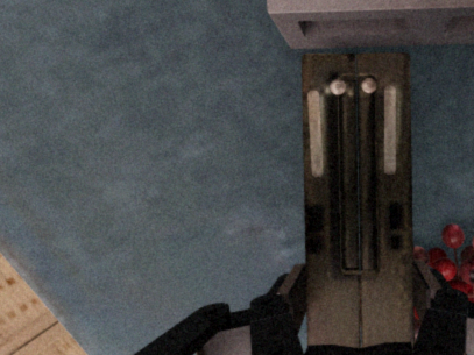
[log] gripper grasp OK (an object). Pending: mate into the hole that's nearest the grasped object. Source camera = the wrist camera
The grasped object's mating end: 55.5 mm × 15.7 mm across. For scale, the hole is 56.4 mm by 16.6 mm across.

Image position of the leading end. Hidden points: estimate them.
[356, 59]

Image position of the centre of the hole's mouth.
[354, 27]

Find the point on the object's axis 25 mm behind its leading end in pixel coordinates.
[356, 106]

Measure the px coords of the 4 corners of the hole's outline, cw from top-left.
[297, 21], [410, 17], [405, 33], [304, 36]

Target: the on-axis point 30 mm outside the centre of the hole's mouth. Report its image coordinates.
[355, 86]

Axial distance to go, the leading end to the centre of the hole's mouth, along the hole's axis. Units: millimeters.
16 mm

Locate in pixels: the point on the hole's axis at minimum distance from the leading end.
[355, 59]

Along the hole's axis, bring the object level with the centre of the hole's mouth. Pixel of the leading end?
[355, 27]

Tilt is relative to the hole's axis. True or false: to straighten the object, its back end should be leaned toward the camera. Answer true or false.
false

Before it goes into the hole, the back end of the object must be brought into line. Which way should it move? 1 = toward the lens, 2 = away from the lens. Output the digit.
2

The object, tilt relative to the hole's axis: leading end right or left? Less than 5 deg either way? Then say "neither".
neither

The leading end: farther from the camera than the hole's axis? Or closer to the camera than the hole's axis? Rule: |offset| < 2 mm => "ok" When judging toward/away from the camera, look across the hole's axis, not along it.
ok

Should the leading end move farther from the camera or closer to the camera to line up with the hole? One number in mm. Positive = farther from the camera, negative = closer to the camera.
0
